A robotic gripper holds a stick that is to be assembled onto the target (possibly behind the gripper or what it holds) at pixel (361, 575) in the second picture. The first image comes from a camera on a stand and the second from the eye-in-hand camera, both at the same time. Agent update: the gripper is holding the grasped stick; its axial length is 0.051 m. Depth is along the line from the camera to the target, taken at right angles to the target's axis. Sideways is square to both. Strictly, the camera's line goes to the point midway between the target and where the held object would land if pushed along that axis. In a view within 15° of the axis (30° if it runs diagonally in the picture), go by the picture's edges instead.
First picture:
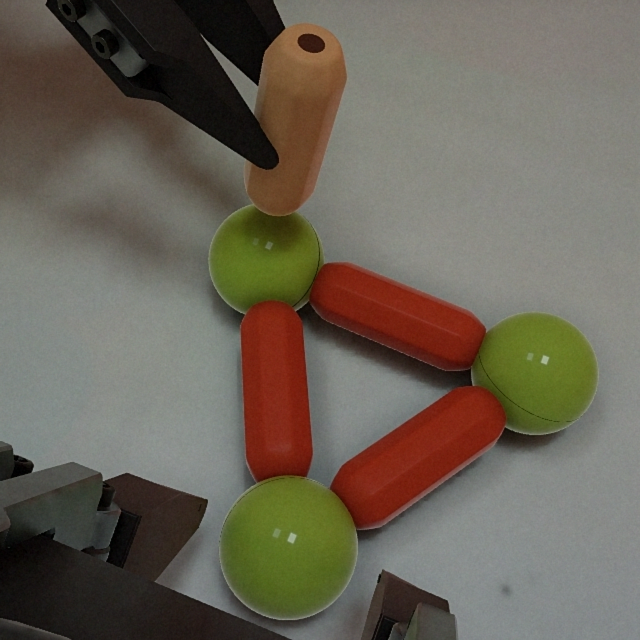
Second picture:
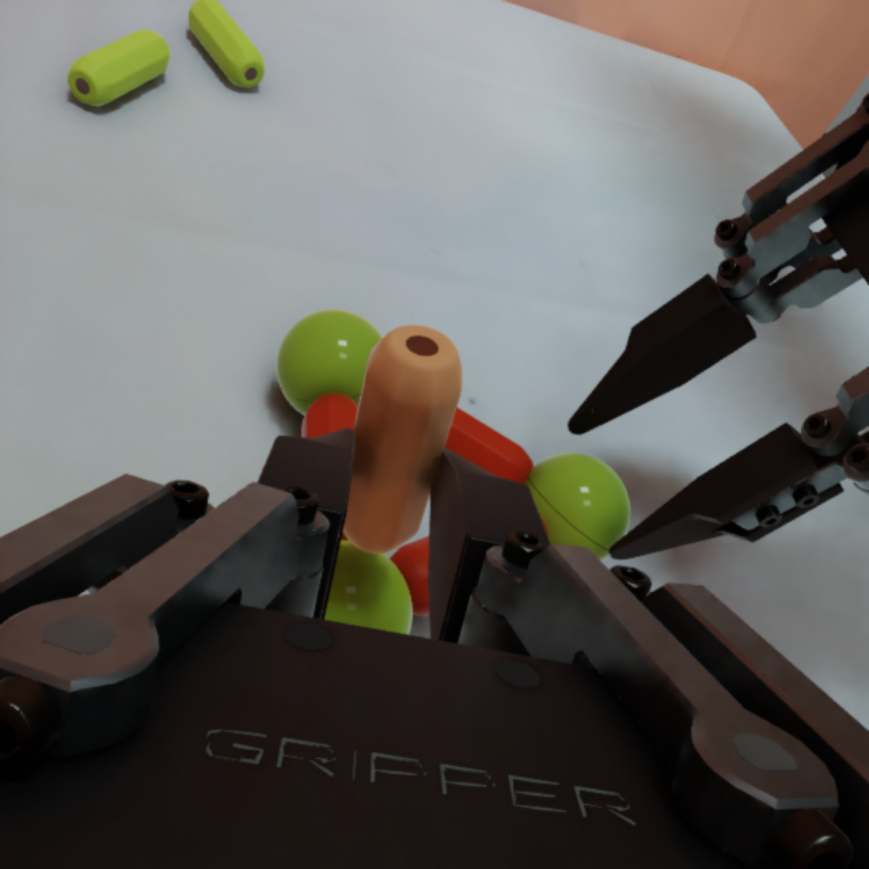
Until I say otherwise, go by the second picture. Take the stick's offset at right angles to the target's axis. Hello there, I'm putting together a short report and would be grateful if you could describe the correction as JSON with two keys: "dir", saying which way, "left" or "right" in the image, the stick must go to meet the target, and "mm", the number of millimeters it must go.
{"dir": "right", "mm": 2.1}

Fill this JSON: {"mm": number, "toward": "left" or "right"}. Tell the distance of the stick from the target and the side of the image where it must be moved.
{"mm": 2.1, "toward": "right"}

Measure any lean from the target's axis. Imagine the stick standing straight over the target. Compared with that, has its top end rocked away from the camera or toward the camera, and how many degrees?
Away from the camera, 3 degrees.

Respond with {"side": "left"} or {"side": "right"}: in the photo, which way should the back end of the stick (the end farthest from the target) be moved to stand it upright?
{"side": "right"}

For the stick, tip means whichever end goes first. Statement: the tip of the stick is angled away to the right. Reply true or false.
true

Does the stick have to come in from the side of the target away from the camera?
Yes
